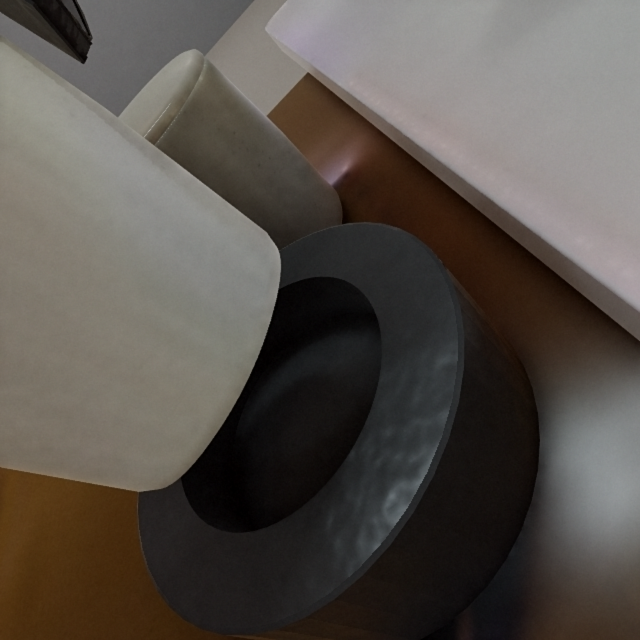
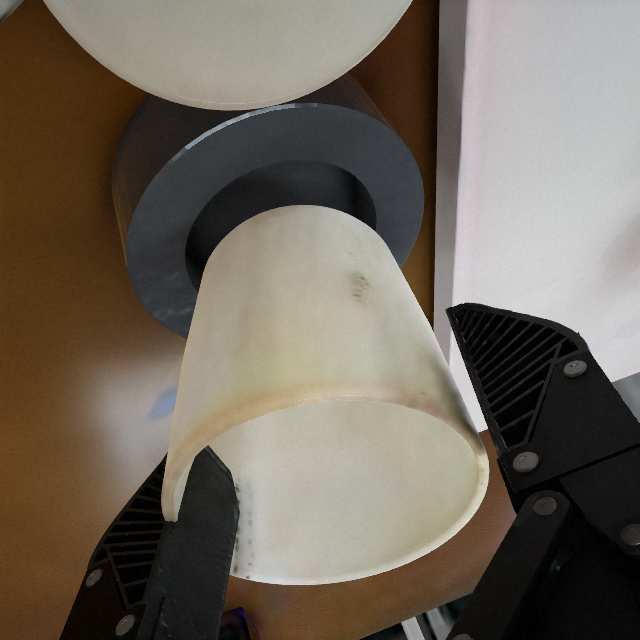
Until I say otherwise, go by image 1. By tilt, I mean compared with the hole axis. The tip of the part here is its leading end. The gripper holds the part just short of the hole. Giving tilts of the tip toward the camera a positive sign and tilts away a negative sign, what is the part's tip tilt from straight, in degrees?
+13°
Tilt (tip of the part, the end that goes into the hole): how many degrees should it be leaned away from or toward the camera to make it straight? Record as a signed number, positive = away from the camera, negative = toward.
13°
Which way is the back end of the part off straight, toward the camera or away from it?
Away from the camera, by 13°.
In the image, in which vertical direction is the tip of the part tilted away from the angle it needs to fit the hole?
Up
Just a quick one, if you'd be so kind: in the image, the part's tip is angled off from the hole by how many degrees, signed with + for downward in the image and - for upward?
-6°
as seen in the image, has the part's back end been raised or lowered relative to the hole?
it's been lowered.
